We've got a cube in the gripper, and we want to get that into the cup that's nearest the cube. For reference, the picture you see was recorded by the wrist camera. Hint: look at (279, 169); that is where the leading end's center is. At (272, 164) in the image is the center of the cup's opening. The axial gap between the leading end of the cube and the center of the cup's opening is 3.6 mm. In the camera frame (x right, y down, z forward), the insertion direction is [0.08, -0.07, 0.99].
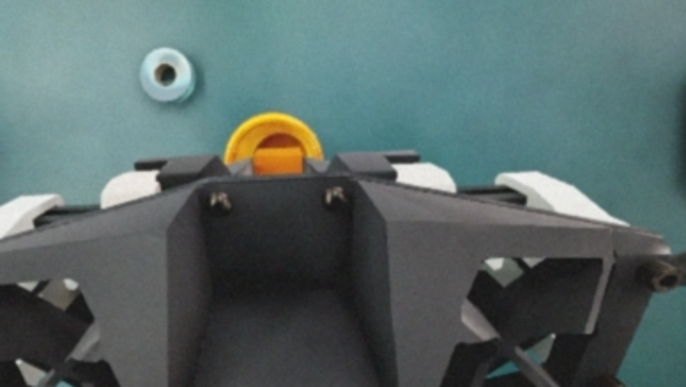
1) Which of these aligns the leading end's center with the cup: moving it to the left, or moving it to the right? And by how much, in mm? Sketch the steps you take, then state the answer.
Leading end at (279, 169), cup at (272, 164)
Gap along the axis ≈ 3.6 mm
Pushed straight in, it lands at (279, 169)
Its miss has a component of 7.0 px to the right
Scale that way ≈ 1.67 px/mm
Offset = 7.0 / 1.67 = 4.2 mm
=> 4.2 mm left

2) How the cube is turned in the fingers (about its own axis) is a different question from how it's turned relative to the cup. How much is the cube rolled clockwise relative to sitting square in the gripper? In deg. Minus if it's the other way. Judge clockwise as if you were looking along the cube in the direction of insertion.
0
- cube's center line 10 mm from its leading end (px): (279, 172)
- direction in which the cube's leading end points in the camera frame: [0.02, -0.21, 0.98]
